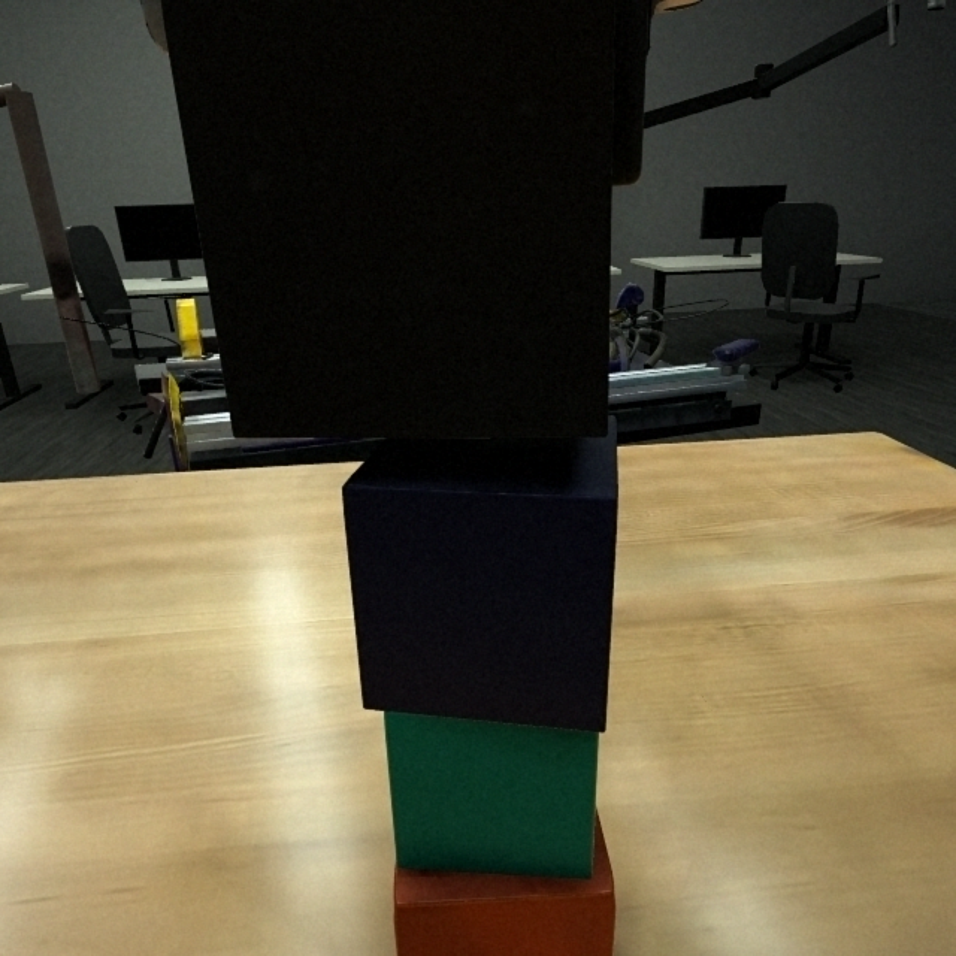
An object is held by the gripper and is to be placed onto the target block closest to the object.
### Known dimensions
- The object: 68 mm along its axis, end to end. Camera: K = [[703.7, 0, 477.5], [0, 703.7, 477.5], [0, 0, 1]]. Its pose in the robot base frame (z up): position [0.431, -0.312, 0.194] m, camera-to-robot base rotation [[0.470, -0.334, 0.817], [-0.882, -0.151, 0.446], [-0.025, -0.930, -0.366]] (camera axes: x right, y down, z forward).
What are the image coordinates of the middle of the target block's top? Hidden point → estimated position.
[495, 445]
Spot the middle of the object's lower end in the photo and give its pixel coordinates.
[450, 395]
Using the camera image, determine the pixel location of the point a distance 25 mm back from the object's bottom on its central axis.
[442, 273]
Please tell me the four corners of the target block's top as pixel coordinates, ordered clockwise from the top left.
[409, 409], [618, 414], [620, 498], [336, 485]
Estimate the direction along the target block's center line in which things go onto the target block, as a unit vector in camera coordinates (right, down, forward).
[0.03, 0.93, 0.37]
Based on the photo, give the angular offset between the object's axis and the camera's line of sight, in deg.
77
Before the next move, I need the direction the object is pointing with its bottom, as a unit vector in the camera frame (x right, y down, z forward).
[0.05, 0.94, 0.33]
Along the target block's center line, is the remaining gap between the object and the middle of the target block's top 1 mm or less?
No
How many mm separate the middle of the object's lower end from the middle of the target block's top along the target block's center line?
8.7 mm
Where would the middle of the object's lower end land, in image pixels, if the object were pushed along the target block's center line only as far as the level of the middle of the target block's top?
[451, 434]
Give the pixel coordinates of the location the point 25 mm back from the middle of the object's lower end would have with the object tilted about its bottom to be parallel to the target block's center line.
[445, 273]
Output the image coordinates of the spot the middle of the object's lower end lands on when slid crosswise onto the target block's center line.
[494, 404]
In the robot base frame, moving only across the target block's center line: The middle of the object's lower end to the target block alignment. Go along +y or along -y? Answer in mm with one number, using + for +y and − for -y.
-12.0
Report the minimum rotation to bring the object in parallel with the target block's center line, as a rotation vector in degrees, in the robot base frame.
[2, -1, 0]
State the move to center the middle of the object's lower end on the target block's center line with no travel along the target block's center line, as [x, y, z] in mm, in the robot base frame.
[-2.8, -12.0, 0.0]
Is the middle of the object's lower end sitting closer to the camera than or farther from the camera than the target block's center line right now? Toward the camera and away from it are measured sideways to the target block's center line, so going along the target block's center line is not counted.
Farther
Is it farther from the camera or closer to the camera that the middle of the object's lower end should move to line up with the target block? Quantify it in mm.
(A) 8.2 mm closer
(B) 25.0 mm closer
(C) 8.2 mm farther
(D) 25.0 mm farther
A
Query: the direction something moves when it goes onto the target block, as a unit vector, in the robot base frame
[0.00, 0.00, -1.00]
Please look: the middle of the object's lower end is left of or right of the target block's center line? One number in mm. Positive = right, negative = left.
-9.1
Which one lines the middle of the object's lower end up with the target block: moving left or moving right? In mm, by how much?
9.1 mm right
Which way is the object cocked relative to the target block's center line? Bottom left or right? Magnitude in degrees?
1° right
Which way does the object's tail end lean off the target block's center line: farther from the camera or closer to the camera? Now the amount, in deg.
2° farther
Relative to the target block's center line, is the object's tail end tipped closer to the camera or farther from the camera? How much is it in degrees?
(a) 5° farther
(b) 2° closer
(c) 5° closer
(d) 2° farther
d
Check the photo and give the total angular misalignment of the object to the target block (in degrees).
2
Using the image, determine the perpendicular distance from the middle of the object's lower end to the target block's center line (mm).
12.3
